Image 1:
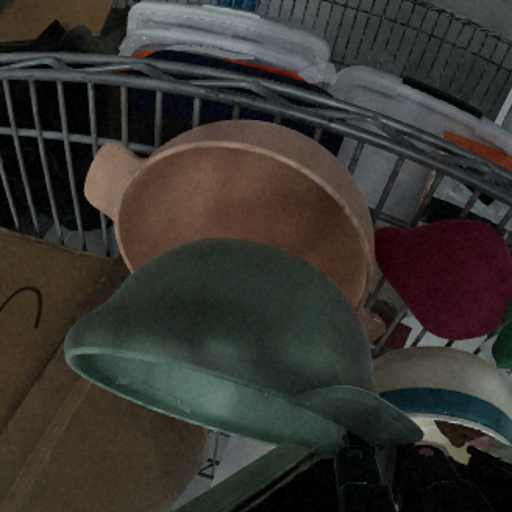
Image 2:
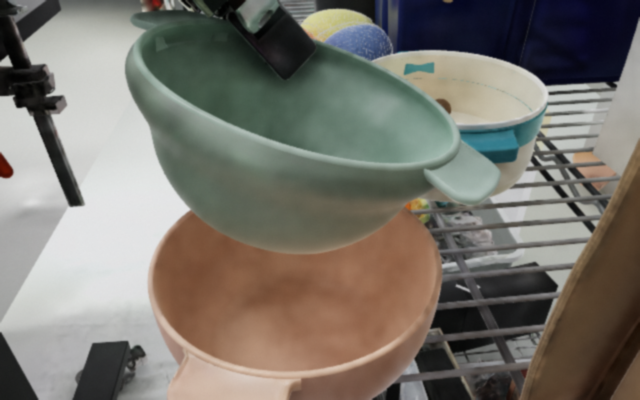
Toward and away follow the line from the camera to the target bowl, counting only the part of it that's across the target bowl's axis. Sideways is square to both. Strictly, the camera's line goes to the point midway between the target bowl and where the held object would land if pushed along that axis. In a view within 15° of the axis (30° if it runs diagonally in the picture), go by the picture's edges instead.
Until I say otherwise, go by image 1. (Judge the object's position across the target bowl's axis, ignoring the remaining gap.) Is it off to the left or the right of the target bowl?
right
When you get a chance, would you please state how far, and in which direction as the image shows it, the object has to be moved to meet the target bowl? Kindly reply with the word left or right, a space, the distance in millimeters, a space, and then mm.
left 13.8 mm
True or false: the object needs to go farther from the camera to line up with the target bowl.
True
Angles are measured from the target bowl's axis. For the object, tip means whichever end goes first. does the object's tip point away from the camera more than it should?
no
